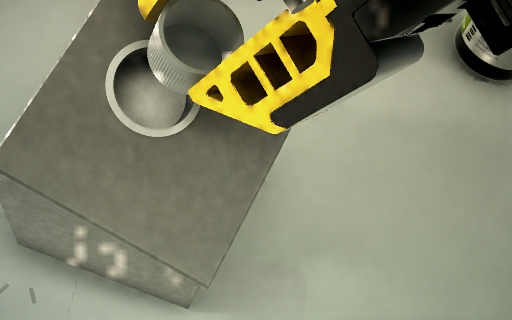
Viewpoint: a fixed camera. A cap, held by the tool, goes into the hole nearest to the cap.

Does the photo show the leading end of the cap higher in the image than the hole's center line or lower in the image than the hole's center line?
Higher
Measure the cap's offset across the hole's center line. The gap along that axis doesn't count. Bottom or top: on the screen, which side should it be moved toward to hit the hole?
bottom
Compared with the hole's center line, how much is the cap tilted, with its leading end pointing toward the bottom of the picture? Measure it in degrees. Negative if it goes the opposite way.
8
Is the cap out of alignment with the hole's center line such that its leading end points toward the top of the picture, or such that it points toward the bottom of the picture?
Down
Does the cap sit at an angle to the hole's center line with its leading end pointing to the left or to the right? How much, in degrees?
3° right
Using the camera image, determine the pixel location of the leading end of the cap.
[186, 58]
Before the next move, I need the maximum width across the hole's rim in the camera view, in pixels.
86
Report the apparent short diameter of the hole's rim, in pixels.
79
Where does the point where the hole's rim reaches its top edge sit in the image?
[156, 47]
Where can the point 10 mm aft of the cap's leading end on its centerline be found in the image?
[194, 46]
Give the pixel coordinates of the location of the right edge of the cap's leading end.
[224, 62]
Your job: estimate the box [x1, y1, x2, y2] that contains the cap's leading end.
[146, 21, 224, 96]
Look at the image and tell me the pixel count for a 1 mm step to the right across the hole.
2.8
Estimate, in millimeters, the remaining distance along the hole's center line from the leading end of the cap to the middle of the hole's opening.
14.2 mm
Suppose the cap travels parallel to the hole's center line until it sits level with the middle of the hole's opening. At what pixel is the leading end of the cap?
[174, 68]
